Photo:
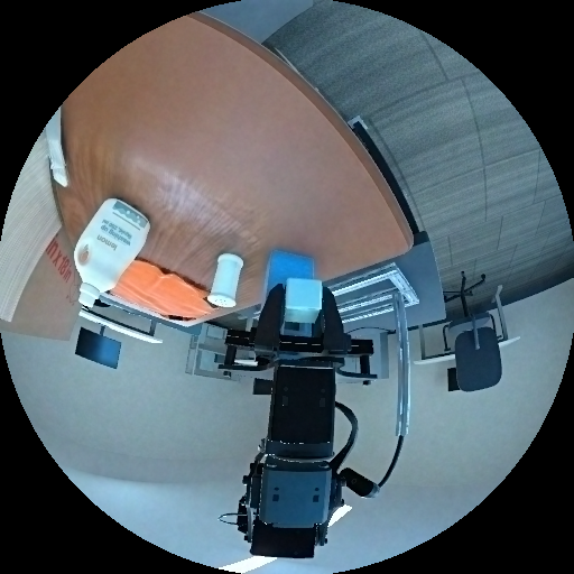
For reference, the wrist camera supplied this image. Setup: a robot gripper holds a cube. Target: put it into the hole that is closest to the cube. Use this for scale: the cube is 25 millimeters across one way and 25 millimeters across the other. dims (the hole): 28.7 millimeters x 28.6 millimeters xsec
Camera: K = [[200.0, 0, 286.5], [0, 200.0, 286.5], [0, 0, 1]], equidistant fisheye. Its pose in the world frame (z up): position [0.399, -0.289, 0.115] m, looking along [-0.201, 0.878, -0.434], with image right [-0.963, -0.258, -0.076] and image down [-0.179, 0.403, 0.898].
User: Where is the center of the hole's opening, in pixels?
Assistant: [289, 313]
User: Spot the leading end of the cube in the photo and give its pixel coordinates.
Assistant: [301, 308]
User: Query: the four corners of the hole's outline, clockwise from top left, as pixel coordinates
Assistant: [274, 294], [306, 300], [304, 331], [271, 326]
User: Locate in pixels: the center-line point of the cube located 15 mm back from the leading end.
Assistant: [302, 299]
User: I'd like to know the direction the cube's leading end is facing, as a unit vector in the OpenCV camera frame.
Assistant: [-0.03, 0.52, 0.86]
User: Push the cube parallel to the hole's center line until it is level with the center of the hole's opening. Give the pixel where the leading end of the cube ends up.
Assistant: [294, 314]
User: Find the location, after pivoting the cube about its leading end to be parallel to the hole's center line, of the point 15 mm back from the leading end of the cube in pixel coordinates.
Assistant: [307, 301]
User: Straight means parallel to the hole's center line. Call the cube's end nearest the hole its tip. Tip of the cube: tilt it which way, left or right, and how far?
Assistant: 13° to the left
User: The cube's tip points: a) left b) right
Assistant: b
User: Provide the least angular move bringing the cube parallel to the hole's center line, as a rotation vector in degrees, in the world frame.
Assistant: [-5, 0, -14]
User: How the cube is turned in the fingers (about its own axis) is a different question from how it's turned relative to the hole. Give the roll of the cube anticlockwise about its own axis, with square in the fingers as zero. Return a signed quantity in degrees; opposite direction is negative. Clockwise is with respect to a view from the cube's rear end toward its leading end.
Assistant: 1
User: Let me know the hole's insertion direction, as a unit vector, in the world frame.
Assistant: [0.00, 1.00, 0.00]
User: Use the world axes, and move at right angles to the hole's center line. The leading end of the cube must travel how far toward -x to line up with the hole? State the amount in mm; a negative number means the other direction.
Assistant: -4.9
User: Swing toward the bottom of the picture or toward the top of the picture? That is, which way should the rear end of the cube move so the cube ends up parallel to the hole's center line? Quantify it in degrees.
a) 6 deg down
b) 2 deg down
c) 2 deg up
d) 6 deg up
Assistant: a
